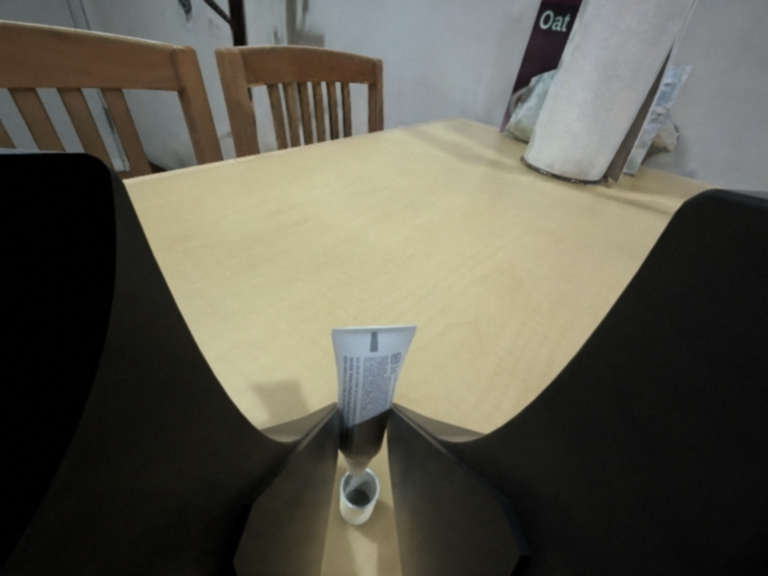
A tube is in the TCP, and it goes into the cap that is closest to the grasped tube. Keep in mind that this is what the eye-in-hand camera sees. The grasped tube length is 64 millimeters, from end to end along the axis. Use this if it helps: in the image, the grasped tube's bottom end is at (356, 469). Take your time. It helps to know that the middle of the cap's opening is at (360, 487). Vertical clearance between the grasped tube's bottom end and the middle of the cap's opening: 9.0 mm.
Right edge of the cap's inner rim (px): (376, 490)
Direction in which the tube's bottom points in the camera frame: [-0.12, 0.88, 0.46]
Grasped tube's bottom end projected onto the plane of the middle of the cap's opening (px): (354, 479)
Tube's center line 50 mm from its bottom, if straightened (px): (371, 388)

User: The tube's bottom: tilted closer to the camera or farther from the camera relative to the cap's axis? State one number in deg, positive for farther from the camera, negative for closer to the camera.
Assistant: -10

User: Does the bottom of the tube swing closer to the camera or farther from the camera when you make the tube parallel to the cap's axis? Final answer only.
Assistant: Farther

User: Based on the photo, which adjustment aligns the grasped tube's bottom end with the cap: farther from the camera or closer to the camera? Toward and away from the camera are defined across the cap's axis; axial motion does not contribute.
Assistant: Closer

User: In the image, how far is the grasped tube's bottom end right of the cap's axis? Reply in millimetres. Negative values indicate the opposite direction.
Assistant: -2.6
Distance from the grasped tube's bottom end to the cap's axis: 3.4 mm
